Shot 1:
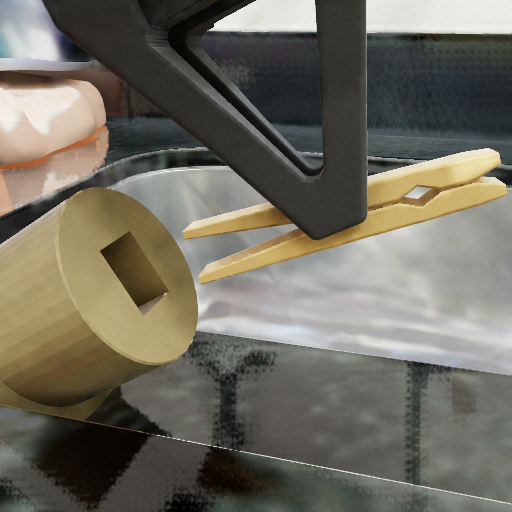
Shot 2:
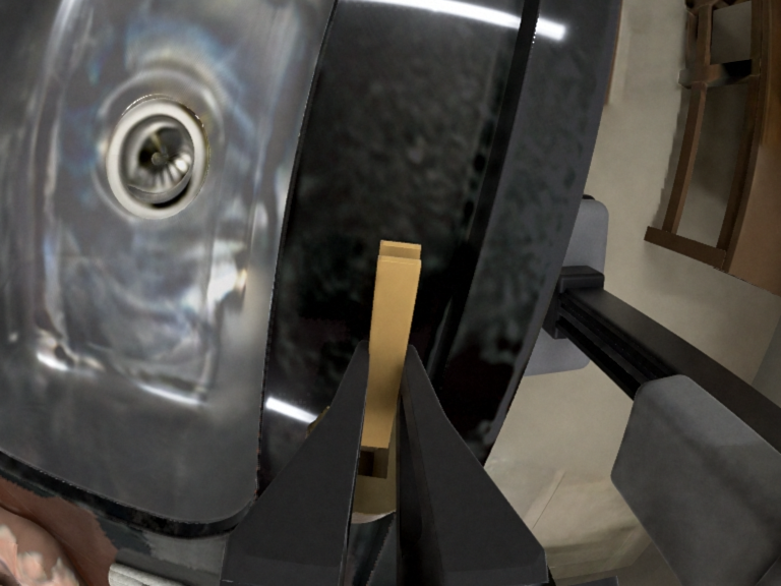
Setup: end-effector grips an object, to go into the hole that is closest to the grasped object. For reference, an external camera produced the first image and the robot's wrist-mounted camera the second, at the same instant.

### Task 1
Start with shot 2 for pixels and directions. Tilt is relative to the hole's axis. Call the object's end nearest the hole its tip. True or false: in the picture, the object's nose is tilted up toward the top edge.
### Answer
False
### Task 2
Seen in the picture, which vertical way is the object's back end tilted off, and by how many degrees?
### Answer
Up, 15°
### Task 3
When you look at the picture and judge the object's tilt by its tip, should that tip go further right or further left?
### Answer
The tip should go further left.
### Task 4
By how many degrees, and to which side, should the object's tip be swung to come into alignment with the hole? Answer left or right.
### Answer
8 degrees, left
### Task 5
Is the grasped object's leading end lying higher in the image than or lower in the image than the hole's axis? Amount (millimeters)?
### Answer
3.7 mm higher
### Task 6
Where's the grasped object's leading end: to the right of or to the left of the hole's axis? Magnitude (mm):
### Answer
1.8 mm left
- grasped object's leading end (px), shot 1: [196, 252]
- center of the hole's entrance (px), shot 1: [136, 272]
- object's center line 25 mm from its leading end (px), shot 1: [284, 229]
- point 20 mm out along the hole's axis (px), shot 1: [190, 241]
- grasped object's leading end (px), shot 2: [375, 430]
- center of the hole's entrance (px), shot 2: [369, 452]
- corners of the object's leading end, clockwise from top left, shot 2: [363, 413], [390, 416], [387, 448], [359, 445]
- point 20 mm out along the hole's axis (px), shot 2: [380, 438]
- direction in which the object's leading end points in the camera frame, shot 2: [-0.10, 0.80, 0.59]
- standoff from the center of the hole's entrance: 18.6 mm
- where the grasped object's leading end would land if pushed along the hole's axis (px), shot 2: [366, 443]
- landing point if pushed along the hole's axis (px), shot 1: [146, 279]
